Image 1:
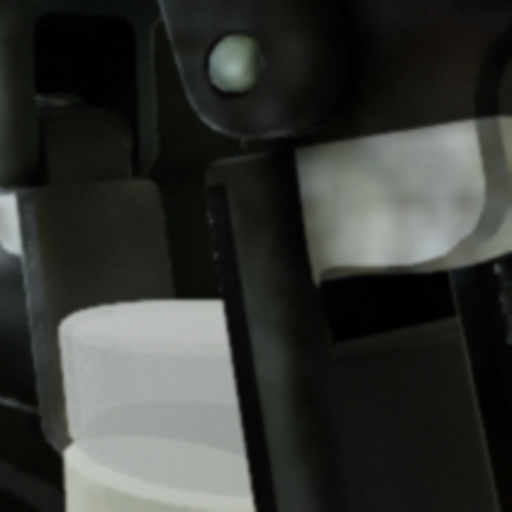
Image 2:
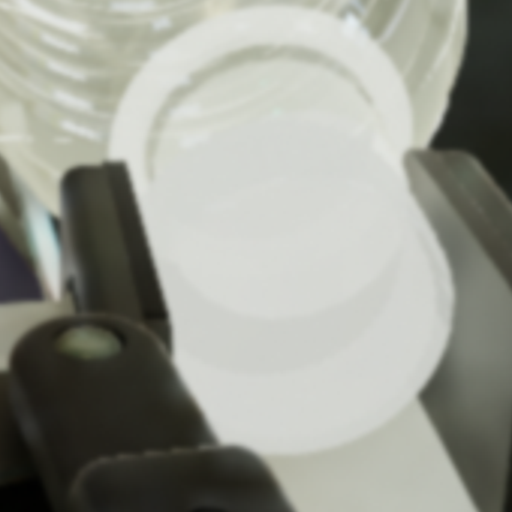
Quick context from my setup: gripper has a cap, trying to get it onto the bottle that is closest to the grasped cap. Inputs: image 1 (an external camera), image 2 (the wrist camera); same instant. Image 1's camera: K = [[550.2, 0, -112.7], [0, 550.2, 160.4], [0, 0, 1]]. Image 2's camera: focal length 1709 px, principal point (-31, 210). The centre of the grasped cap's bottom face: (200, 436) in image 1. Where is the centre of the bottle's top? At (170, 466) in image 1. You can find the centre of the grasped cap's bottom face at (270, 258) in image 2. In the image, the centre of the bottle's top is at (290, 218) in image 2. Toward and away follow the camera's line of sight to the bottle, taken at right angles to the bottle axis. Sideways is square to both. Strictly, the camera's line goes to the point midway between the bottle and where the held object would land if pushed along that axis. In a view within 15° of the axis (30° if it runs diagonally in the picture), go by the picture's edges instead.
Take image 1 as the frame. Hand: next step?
Swing the cap's tail end 4° to the right and 6° further from the camera, pivoting on its leading end. Shift the cap 0.003 m to the left. Then slide it straight on.
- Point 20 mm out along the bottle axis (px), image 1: (158, 291)
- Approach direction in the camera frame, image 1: [-0.02, 0.98, -0.18]
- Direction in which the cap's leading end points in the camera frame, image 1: [0.09, 0.99, -0.12]
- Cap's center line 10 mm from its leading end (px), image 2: (289, 305)
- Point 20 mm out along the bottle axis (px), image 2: (338, 334)
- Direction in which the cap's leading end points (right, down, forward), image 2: [-0.02, -0.40, 0.92]
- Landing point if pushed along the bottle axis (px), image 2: (262, 238)
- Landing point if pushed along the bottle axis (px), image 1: (203, 472)
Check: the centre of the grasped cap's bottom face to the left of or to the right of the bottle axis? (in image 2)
Left
